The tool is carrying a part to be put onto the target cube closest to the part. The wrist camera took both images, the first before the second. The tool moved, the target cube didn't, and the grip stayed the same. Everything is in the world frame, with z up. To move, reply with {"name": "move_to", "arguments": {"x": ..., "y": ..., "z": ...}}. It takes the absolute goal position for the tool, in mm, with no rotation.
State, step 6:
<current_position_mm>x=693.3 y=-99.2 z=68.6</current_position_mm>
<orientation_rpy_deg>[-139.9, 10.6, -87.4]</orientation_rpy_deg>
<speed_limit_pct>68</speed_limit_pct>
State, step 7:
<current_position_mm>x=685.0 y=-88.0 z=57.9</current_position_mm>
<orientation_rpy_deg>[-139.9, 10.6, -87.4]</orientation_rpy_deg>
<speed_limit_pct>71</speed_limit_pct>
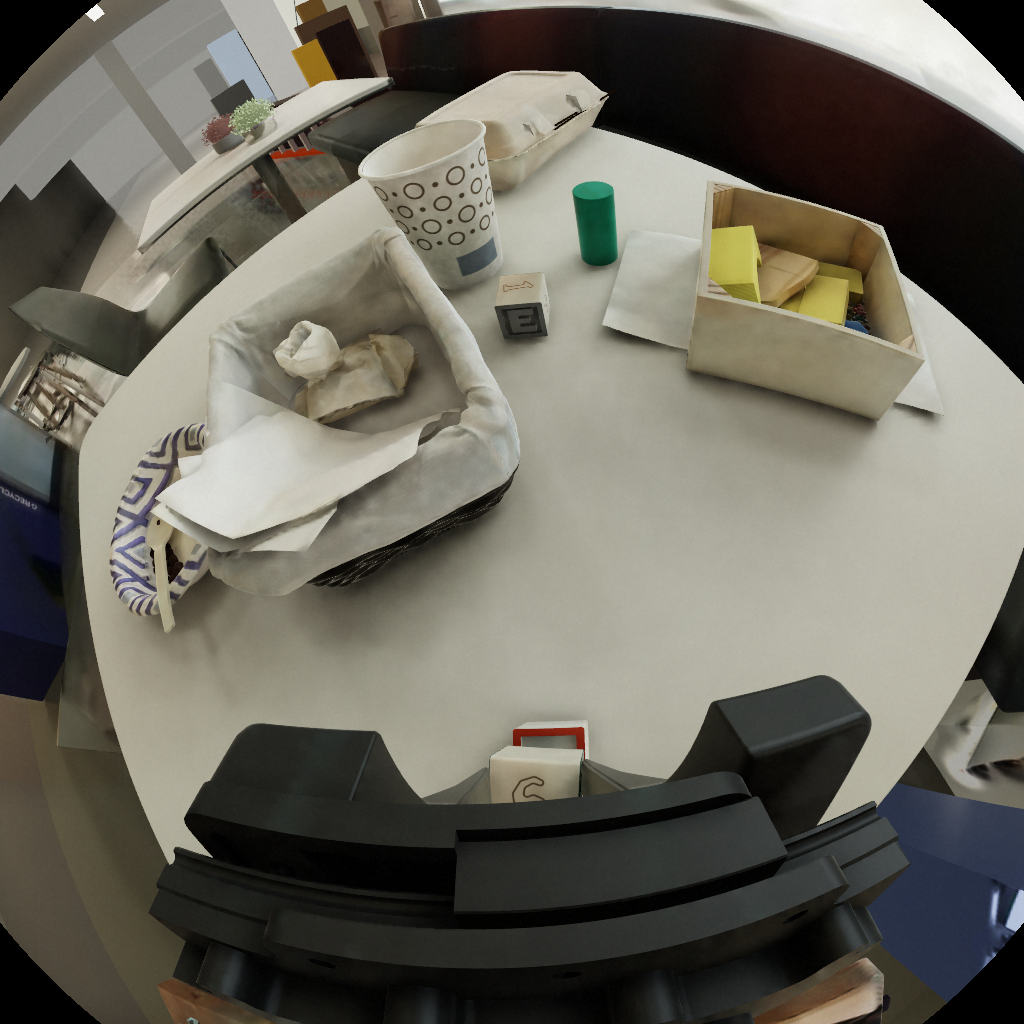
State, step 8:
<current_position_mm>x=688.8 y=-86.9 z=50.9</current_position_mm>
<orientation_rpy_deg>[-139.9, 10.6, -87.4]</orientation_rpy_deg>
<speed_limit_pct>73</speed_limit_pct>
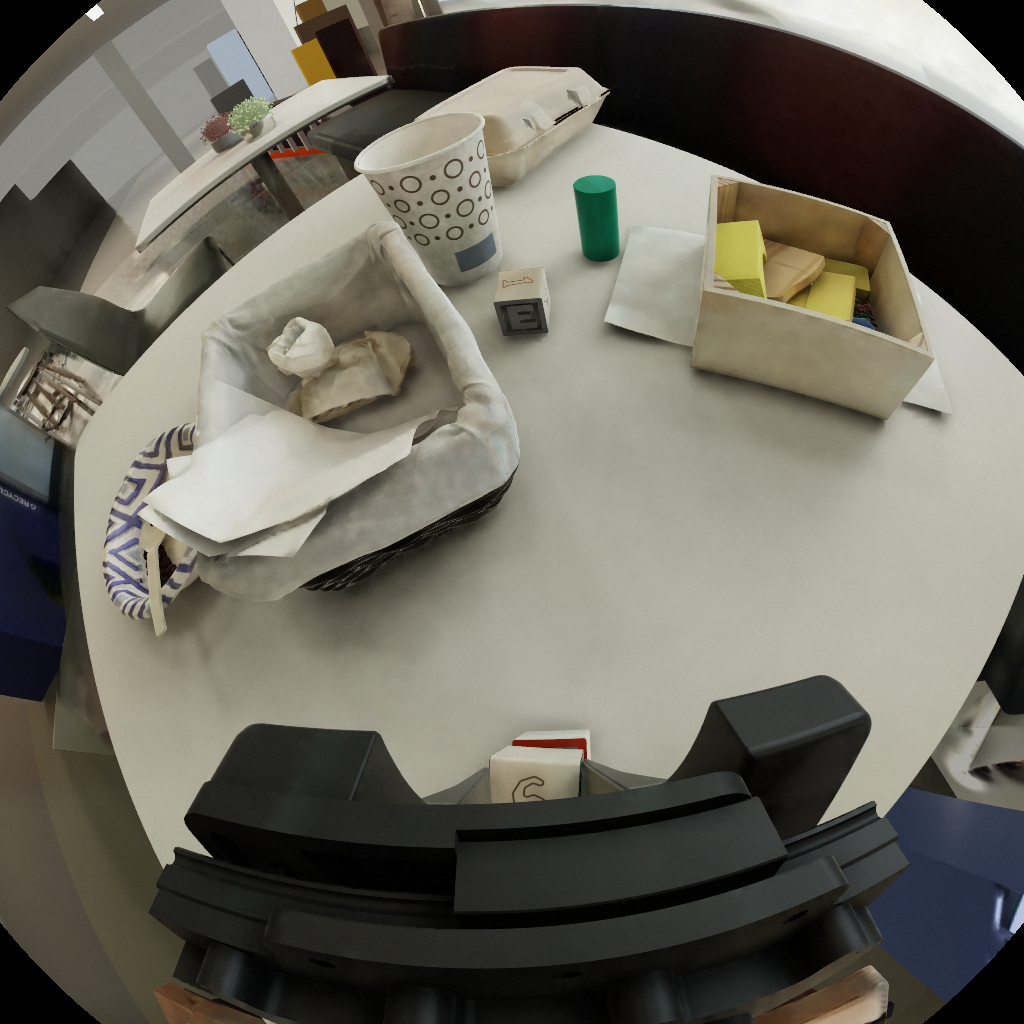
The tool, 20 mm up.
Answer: {"name": "move_to", "arguments": {"x": 688.8, "y": -86.9, "z": 70.9}}
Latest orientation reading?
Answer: [-139.9, 10.6, -87.4]
